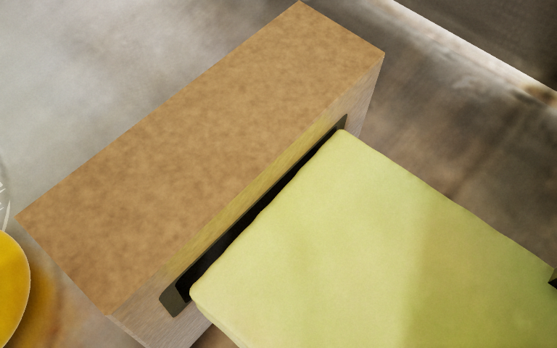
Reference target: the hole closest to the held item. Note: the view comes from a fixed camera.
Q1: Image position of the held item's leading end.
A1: (269, 213)

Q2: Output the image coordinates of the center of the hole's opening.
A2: (264, 211)

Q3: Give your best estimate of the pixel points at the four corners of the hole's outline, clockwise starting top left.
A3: (173, 283), (337, 123), (329, 159), (185, 305)

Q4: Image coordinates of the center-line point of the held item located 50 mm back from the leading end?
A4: (408, 320)

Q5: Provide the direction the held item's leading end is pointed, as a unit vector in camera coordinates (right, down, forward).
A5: [-0.77, -0.57, 0.29]

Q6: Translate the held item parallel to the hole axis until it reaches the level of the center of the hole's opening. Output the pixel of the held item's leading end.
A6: (264, 209)

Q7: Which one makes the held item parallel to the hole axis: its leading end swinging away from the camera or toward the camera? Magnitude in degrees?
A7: Away, 1°

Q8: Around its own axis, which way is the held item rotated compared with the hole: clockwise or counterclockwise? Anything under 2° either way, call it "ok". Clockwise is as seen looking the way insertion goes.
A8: ok

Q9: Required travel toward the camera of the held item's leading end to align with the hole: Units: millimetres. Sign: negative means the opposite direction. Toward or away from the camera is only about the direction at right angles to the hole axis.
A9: -1.5

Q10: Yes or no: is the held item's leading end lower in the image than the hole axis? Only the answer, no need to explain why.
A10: No
